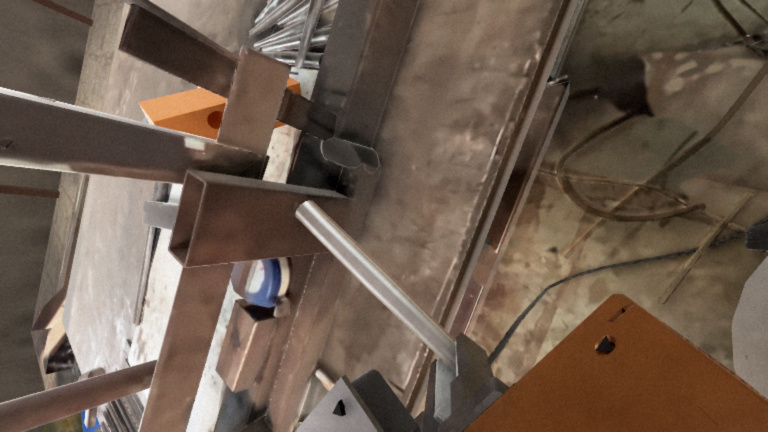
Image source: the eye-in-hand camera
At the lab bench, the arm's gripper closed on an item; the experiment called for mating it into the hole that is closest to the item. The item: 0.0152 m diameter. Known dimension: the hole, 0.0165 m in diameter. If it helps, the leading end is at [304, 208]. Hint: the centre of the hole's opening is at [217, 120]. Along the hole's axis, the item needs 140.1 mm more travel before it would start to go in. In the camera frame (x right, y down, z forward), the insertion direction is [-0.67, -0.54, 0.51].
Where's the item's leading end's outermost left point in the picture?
[294, 214]
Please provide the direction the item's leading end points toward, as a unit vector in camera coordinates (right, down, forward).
[-0.71, -0.62, 0.33]
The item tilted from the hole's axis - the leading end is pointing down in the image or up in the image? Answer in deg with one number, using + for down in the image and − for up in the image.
-11
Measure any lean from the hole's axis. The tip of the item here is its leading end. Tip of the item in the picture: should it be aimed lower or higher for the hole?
lower
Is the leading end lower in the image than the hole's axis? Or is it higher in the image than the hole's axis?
lower
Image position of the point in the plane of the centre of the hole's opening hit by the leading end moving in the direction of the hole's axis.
[220, 126]
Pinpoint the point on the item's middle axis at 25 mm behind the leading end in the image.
[328, 232]
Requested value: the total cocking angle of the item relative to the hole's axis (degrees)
11 degrees
